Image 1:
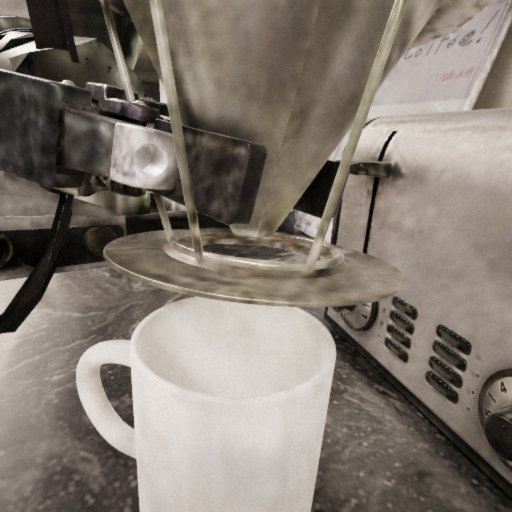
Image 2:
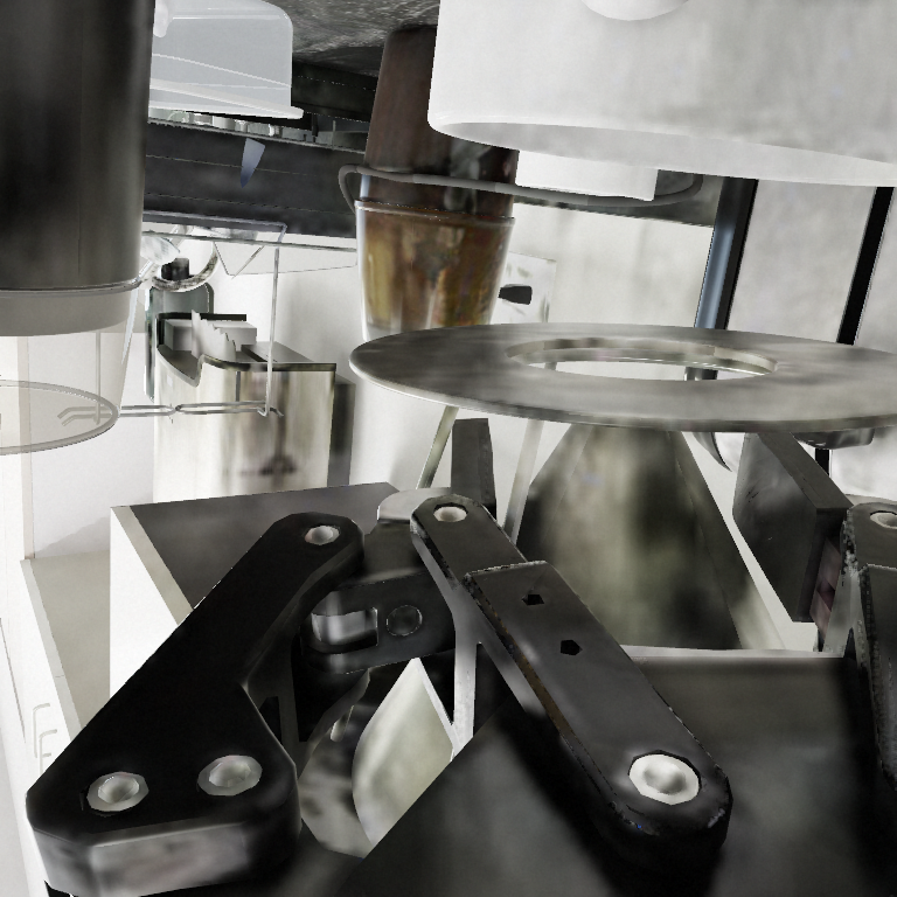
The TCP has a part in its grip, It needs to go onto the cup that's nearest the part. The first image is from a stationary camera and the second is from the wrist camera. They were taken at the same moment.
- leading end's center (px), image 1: [255, 257]
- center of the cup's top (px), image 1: [235, 333]
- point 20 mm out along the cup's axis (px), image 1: [237, 285]
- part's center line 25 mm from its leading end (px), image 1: [262, 186]
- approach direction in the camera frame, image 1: [-0.06, 0.95, 0.30]
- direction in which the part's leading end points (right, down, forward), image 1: [-0.10, 0.97, 0.21]
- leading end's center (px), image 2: [637, 355]
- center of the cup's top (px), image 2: [675, 157]
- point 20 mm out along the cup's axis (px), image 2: [652, 285]
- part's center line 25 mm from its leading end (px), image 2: [627, 491]
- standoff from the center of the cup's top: 33 mm
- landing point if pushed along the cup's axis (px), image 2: [673, 159]
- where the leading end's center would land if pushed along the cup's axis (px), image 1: [250, 337]

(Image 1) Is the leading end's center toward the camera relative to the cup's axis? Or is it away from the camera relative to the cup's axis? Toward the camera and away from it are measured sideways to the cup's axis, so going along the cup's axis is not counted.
toward

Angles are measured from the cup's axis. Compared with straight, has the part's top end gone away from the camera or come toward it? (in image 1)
Away

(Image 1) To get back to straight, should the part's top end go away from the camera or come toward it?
Toward

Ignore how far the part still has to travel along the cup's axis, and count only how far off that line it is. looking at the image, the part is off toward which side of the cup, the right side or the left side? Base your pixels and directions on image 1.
the right side

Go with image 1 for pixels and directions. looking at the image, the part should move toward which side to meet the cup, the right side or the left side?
the left side

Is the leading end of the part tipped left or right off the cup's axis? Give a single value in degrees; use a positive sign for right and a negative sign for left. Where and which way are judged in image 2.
-6

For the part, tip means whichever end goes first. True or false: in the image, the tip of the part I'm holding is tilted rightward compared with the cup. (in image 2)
False
